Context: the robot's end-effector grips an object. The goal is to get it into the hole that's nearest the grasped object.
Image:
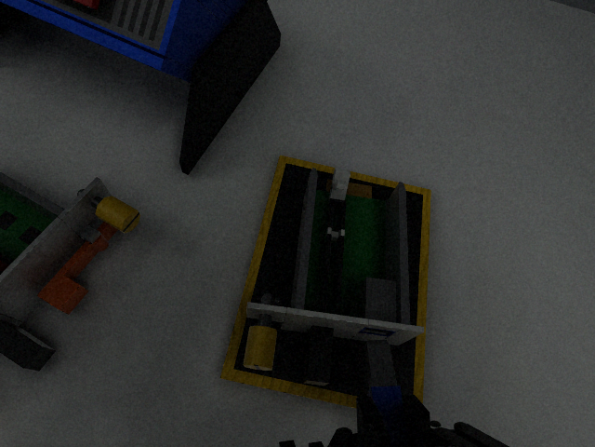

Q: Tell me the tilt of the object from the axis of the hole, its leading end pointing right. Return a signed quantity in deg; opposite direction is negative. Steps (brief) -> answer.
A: Leading end at (375, 342)
30 mm back along its center line: (385, 404)
If it were straight, that would be at (375, 405)
The difference has a component of 10.4 px right
At about 2.14 px/mm, that's 10.4 / 2.14 = 4.9 mm
Its tail end leans asin(4.9 / 30) = 9° that way, so its leading end points left
So: -9
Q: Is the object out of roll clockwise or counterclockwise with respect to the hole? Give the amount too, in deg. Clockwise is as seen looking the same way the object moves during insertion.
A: Counterclockwise, 6°
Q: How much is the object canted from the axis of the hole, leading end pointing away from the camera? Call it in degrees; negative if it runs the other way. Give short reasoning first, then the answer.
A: If it were straight, the object would be seen about 78° from end-on
It's seen about 72° from end-on
Its tail end leans 78 - 72 = 6° closer to the camera, so its leading end points farther from the camera
So: 6
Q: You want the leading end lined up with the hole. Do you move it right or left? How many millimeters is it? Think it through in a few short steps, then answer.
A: Leading end at (375, 342), hole at (377, 332)
Gap along the axis ≈ 6.0 mm
Pushed straight in, it lands at (375, 330)
Its miss has a component of 1.2 px left
Scale that way ≈ 1.91 px/mm
Offset = 1.2 / 1.91 = 0.6 mm
So: Right, 0.6 mm
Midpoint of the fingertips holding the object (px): (386, 414)
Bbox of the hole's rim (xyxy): [362, 328, 392, 335]
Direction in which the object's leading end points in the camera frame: [-0.03, -0.80, 0.59]
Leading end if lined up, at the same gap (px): (377, 343)
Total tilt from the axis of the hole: 11°
